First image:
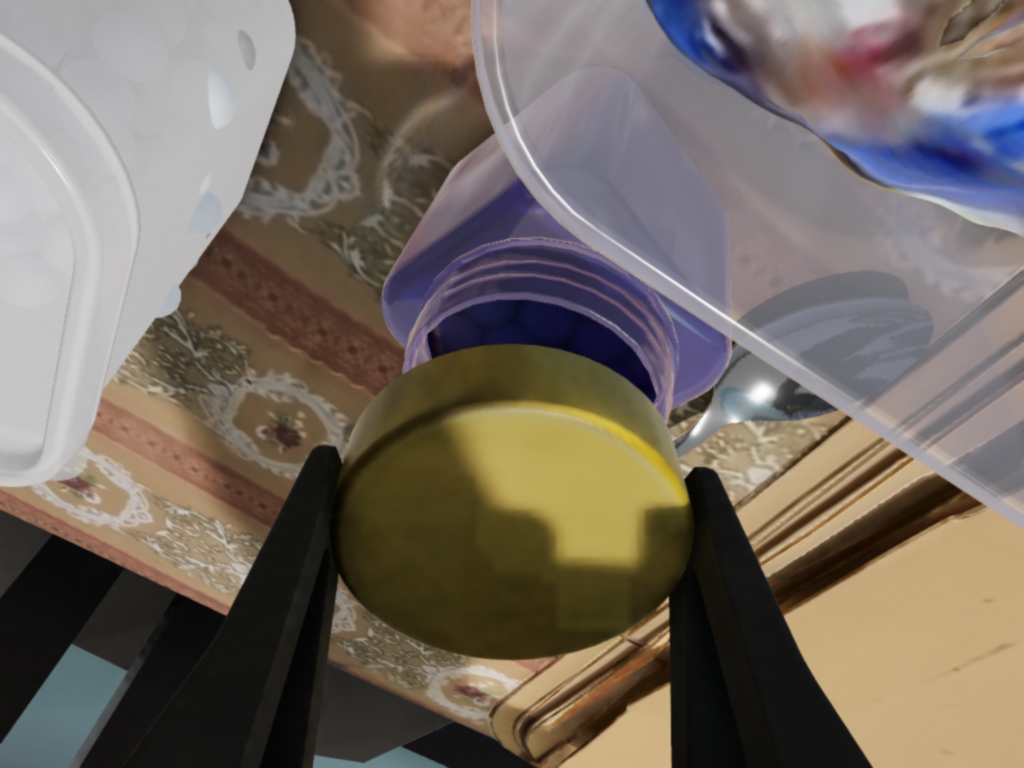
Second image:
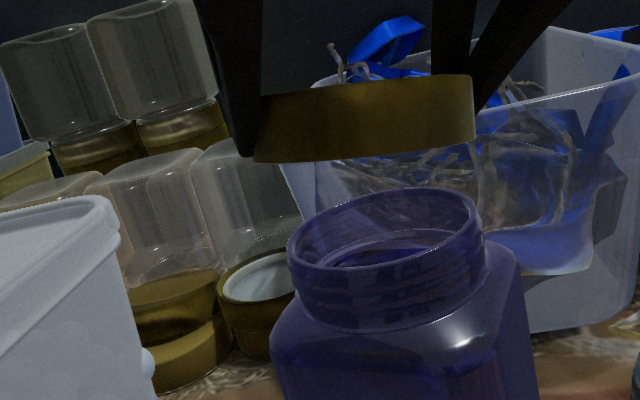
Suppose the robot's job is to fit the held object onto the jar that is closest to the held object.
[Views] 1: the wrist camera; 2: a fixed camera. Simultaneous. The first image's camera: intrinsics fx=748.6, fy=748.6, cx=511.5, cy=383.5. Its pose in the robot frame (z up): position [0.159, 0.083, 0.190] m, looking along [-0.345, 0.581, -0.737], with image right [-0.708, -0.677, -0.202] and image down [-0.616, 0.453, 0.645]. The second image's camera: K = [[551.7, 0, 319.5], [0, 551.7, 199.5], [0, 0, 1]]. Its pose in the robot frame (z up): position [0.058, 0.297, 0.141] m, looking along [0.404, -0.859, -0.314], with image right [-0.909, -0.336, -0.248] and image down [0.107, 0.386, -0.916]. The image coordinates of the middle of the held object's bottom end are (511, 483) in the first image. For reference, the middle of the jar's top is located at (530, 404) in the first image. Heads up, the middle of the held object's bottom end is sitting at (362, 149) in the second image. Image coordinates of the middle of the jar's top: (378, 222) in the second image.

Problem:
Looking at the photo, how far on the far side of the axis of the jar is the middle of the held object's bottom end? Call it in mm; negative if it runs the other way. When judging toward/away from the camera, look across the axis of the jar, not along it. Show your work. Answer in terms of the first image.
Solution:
The first image: leading end at (511, 483), jar at (530, 404)
The second image: leading end at (362, 149), jar at (378, 222)
Let g be the gap along the axis, d the offset away from the first image's camera, and s the offset to the right in the first image
s ≈ 0.4 mm
In the first image it looks 14.1 mm out along the axis: 0.69 g + 0.72 d = 14.1
In the second image it looks 19.4 mm out along the axis: 0.93 g - 0.36 d + 0.09 s = 19.4
Solving: g = 20.7 mm, d = -0.3 mm
So: -0.3
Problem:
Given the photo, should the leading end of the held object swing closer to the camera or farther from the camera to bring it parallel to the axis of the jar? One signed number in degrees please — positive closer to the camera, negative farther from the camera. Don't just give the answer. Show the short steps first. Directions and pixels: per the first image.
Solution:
If it were straight, the held object would be seen about 50° from end-on
It's seen about 42° from end-on
Its back end leans 50 - 42 = 8° closer to the camera, so its leading end points farther from the camera
So: +8
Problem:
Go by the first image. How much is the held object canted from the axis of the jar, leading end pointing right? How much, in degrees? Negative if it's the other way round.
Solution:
-10
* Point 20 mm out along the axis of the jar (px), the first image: (509, 481)
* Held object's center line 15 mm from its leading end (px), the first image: (511, 548)
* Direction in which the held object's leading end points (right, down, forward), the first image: [0.00, -0.57, 0.82]
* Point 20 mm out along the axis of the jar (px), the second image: (361, 153)
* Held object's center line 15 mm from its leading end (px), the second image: (356, 90)
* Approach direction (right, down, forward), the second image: [0.25, 0.92, 0.31]
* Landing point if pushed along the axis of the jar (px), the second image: (379, 221)
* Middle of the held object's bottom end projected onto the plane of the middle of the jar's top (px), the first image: (532, 403)
